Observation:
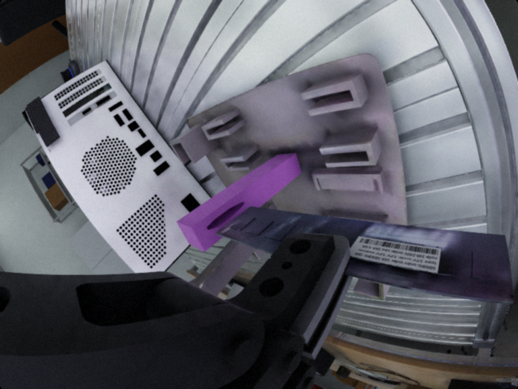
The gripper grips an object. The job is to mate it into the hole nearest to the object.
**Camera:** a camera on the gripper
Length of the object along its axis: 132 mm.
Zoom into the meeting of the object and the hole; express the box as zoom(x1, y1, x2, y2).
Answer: zoom(190, 90, 450, 350)
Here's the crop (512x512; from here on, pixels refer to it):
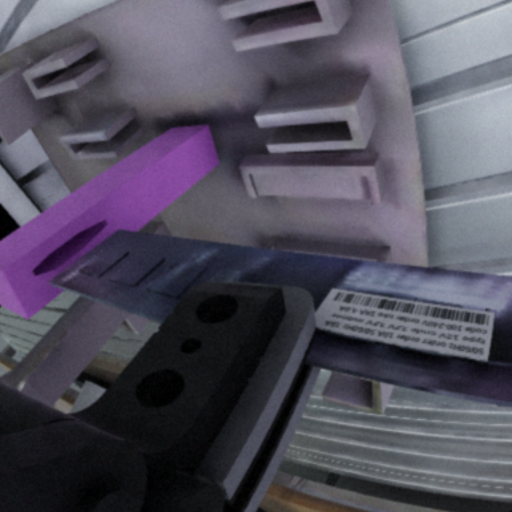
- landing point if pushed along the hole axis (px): (71, 252)
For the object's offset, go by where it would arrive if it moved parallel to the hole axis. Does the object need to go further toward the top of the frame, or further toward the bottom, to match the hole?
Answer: Further toward the top
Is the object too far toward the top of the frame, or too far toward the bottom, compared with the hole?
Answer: Too far toward the bottom
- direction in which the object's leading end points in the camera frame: [-0.69, -0.06, 0.72]
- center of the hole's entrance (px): (72, 246)
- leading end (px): (86, 255)
